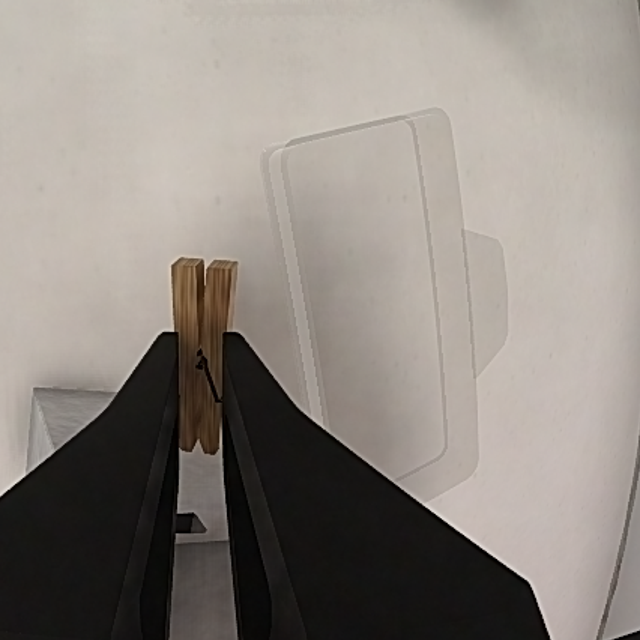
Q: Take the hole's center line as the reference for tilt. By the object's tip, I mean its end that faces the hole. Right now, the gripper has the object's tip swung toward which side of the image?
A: Right

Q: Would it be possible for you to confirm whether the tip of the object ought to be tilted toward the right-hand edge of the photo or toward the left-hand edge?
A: It ought to be tilted toward the left-hand edge.

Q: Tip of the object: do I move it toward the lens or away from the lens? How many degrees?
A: Toward the lens, 7°

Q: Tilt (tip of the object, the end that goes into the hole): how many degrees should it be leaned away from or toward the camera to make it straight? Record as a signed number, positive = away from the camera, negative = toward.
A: -7°

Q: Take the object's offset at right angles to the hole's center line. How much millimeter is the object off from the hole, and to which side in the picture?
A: 2 mm to the right

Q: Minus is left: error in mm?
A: 2 mm

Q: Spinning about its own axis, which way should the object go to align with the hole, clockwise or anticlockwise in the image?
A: It should go anticlockwise.

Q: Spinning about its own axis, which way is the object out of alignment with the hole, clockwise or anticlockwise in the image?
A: It's out clockwise.

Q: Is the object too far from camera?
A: Yes

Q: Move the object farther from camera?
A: No

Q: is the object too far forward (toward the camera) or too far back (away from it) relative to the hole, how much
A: too far back, 2 mm

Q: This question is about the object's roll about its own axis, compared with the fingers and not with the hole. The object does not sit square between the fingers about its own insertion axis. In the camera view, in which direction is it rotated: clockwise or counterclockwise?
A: Clockwise

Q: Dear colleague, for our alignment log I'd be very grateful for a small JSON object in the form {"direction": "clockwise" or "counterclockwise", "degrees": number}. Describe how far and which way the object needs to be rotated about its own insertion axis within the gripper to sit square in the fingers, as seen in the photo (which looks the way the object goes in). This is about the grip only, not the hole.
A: {"direction": "counterclockwise", "degrees": 13}
